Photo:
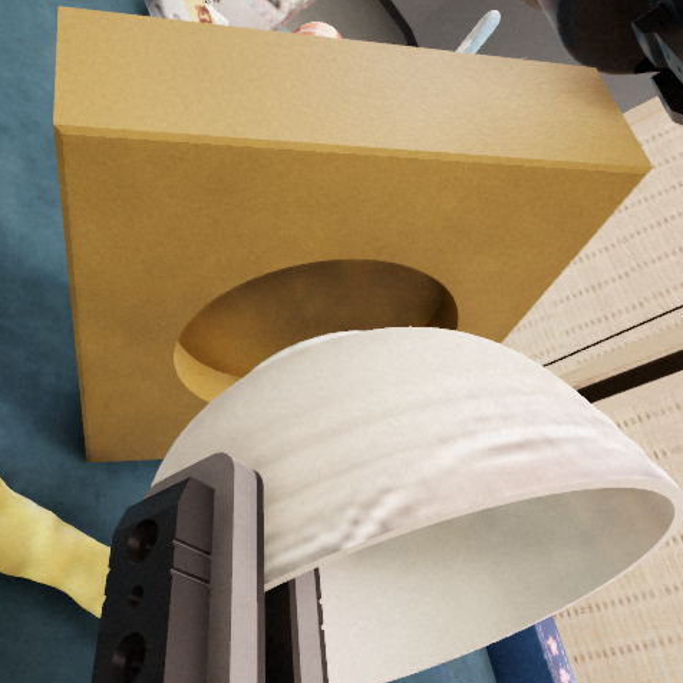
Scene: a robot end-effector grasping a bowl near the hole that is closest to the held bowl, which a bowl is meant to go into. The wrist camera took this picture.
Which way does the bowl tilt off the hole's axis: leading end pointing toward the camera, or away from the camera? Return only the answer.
away
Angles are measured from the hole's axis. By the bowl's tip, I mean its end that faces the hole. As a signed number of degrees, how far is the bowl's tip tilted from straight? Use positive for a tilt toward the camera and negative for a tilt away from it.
-5°
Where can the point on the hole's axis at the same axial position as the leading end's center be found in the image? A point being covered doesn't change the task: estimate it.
[331, 422]
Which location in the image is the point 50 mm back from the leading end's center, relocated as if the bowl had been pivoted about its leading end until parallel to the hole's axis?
[359, 593]
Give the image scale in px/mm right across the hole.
3.4
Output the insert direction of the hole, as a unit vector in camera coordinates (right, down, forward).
[-0.15, -0.86, 0.50]
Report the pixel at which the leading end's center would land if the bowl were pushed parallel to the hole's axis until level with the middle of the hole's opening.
[307, 320]
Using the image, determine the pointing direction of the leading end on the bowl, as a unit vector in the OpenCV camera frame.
[-0.28, -0.78, 0.57]
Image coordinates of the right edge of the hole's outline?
[457, 323]
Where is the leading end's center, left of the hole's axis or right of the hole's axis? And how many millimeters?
left, 1.3 mm
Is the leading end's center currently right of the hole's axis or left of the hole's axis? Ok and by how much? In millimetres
left, 1.3 mm
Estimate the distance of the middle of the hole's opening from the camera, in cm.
20.2 cm
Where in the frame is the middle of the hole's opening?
[317, 350]
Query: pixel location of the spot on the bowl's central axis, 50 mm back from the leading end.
[390, 580]
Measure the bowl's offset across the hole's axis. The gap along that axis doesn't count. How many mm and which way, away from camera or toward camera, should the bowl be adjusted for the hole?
17.5 mm away from the camera.
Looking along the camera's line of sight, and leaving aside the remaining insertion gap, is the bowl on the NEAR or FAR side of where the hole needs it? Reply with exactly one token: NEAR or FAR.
NEAR
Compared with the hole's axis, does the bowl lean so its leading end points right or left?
left
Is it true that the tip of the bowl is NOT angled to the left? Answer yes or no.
no
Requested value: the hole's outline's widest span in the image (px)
288 px
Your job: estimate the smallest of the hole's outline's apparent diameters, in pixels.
148 px
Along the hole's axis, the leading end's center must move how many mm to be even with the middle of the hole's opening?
23.8 mm
